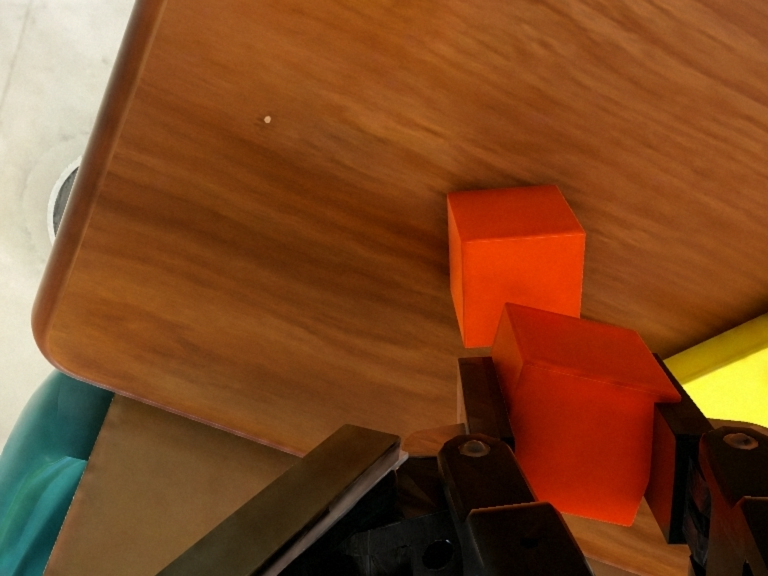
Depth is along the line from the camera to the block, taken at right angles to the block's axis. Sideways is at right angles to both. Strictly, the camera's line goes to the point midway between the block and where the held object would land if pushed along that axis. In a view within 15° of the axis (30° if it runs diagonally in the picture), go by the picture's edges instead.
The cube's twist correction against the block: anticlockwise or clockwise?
The twist correction is anticlockwise.
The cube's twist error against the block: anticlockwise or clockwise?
The twist error is clockwise.
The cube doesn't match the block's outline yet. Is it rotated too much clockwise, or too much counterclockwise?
It's rotated too much clockwise.
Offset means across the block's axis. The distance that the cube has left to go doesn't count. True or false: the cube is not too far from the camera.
False
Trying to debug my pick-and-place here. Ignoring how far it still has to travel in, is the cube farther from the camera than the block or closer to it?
Farther
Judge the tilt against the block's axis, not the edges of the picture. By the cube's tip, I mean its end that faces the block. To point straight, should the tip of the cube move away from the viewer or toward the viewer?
toward
